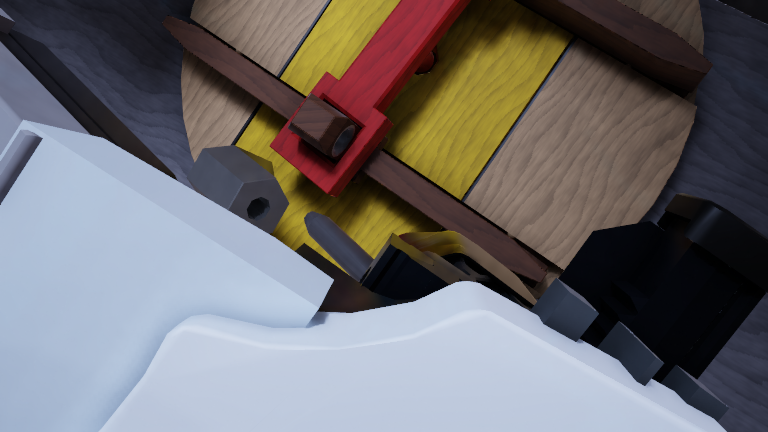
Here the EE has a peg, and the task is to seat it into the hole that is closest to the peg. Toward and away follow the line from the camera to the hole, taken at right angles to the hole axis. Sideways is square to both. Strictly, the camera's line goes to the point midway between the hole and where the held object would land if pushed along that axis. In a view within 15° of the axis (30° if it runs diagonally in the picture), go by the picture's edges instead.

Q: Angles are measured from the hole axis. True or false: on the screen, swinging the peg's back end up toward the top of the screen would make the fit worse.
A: False

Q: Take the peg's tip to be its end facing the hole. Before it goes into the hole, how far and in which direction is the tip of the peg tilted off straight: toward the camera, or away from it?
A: 7° toward the camera

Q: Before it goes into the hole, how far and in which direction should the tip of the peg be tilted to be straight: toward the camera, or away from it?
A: 7° away from the camera

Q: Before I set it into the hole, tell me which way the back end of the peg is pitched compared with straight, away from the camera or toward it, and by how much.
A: Away from the camera by 7°

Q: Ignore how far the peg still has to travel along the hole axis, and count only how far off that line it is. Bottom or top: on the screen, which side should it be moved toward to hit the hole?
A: bottom

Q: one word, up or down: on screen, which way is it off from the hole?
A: up
